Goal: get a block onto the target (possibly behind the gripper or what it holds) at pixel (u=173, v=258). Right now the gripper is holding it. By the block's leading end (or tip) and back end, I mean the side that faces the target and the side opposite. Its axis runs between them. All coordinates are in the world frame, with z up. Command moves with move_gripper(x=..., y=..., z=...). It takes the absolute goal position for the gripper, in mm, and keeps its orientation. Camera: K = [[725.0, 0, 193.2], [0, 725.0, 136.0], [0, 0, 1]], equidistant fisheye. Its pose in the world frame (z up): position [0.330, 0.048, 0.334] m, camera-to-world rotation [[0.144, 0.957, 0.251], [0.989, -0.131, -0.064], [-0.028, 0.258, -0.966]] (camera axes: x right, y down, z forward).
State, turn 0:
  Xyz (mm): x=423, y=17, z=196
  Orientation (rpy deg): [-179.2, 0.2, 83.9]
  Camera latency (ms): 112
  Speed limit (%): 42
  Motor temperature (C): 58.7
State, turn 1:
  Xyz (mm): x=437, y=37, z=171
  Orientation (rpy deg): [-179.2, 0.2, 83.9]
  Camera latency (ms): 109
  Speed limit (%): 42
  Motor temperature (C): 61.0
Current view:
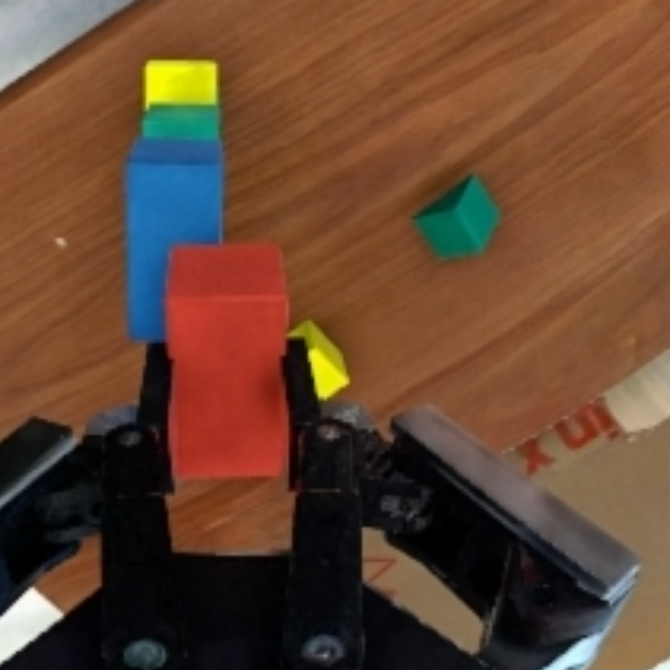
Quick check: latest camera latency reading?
109 ms

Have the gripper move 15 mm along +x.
move_gripper(x=452, y=37, z=171)

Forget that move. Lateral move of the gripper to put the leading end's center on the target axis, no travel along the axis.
move_gripper(x=419, y=23, z=171)
